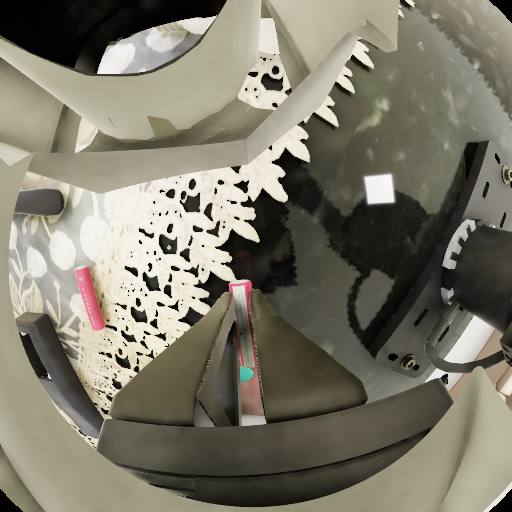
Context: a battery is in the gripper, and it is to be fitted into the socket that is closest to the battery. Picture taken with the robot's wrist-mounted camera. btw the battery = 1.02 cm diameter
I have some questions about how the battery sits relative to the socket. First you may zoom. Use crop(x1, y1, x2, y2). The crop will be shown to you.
crop(190, 300, 300, 410)
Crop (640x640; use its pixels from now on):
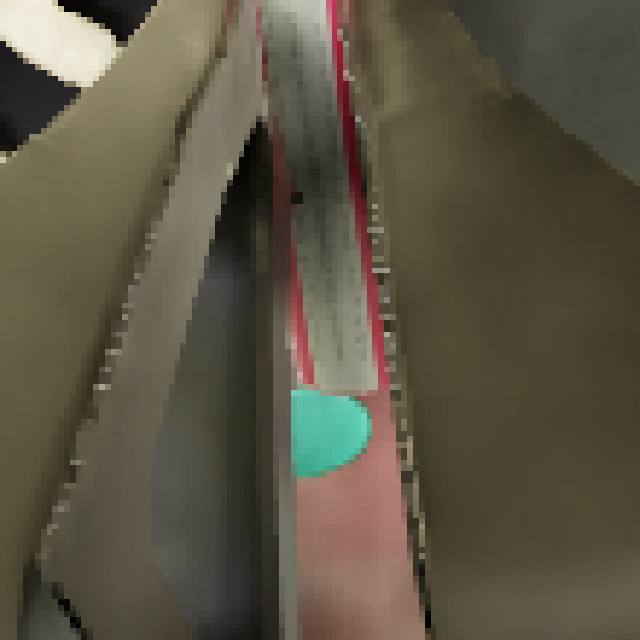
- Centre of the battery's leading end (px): [357, 380]
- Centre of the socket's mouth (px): [304, 431]
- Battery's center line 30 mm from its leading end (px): [311, 64]
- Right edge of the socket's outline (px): [368, 422]
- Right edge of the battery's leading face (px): [414, 371]
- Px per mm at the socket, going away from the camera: 7.6
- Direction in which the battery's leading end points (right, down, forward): [0.12, 0.99, 0.08]
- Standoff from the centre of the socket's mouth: 1.8 mm
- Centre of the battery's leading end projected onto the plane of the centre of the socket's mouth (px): [359, 395]
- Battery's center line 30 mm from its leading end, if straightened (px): [315, 89]
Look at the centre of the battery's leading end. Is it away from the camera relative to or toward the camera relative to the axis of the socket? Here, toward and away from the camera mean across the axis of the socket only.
Away
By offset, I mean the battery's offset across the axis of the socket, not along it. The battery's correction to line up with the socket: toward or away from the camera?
Toward
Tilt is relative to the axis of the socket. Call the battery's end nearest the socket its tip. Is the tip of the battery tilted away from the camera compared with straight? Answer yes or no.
no
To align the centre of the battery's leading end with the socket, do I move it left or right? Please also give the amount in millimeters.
Left, 5.2 mm
